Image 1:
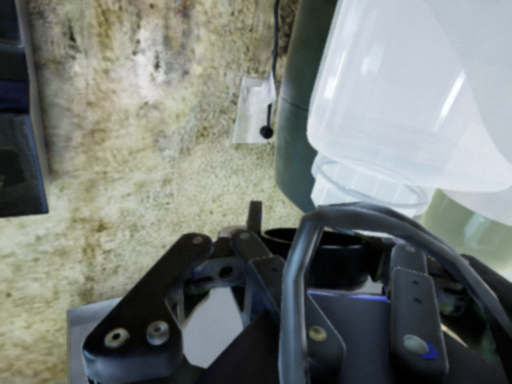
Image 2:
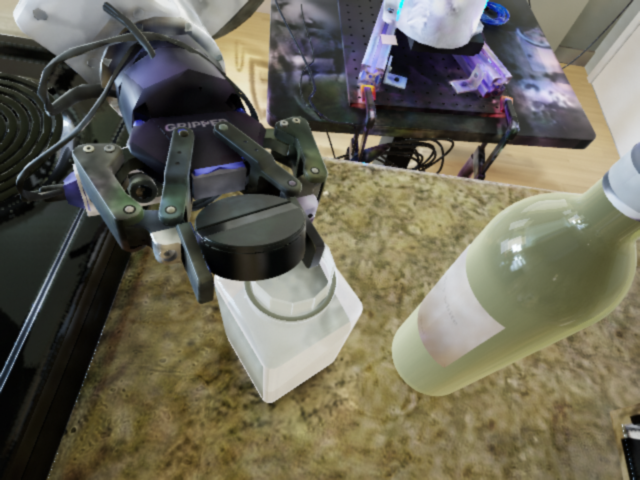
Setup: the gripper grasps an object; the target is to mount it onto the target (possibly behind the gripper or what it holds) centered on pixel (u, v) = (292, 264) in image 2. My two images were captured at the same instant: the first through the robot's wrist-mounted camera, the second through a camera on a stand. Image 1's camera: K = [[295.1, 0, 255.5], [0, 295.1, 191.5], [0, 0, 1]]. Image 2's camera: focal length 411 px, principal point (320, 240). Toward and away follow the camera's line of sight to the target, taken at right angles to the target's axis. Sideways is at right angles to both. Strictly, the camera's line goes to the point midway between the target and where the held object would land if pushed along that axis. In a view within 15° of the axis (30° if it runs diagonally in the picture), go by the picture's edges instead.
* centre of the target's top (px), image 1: (357, 208)
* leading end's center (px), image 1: (313, 236)
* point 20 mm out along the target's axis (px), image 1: (344, 239)
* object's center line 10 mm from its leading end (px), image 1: (311, 255)
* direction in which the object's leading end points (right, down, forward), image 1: [0.06, -1.00, -0.02]
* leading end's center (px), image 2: (252, 249)
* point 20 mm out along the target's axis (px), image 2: (294, 247)
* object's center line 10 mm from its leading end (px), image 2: (251, 233)
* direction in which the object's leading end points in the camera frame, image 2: [-0.03, 0.85, 0.53]
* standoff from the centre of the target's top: 15.9 mm
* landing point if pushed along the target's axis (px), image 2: (253, 263)
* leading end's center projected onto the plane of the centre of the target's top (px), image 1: (322, 209)

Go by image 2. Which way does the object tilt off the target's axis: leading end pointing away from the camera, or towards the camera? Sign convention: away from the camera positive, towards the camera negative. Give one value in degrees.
-27.1

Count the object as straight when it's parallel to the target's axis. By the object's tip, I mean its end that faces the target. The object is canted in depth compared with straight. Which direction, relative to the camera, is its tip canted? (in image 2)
Toward the camera

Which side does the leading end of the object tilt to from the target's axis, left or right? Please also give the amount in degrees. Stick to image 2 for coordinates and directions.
3.9 deg right

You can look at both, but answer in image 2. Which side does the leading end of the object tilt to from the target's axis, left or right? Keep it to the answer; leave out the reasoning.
right
